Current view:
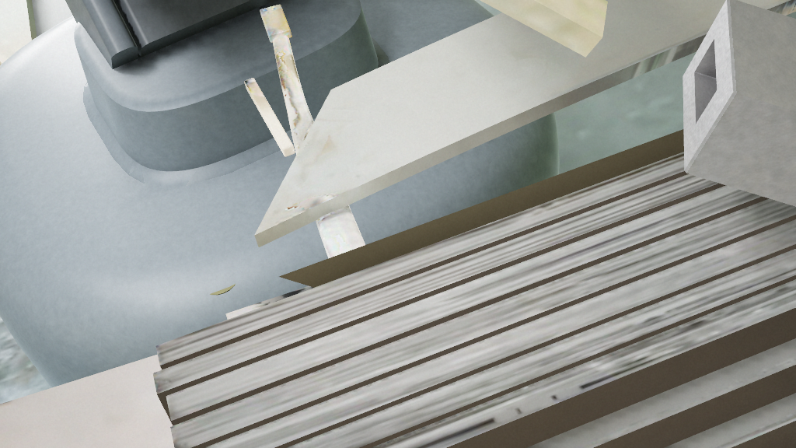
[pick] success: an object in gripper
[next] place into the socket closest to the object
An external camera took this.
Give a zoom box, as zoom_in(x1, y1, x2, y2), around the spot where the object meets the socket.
zoom_in(470, 0, 790, 320)
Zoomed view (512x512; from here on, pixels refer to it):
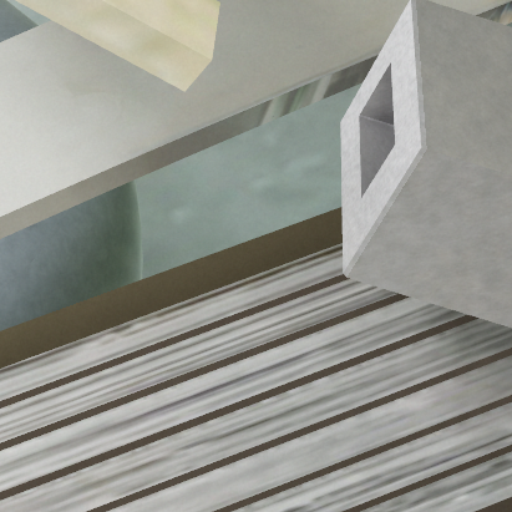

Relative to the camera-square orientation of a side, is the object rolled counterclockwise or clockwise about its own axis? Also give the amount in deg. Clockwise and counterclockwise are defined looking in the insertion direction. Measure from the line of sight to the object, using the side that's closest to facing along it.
Clockwise, 28.8°

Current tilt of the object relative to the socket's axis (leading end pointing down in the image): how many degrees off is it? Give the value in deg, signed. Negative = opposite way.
11.1

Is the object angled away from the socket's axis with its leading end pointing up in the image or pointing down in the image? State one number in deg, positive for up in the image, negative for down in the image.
-11.1

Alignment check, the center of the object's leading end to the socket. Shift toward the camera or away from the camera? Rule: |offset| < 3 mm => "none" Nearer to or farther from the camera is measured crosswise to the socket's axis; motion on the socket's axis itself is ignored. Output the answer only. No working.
Away

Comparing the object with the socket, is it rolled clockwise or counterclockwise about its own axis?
Counterclockwise

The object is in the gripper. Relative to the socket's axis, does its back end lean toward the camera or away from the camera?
Toward

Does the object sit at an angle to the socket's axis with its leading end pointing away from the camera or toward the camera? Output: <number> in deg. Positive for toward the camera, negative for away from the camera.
-4.6
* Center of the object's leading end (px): [204, 47]
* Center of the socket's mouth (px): [376, 129]
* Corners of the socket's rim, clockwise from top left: [390, 60], [395, 144], [361, 200], [359, 115]
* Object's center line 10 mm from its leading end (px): [138, 11]
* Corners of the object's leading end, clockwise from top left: [220, 1], [214, 61], [187, 94], [195, 34]
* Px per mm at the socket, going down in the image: 7.6
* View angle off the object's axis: 76.0°
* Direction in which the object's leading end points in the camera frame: [0.88, 0.44, 0.16]
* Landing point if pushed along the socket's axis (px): [396, 107]
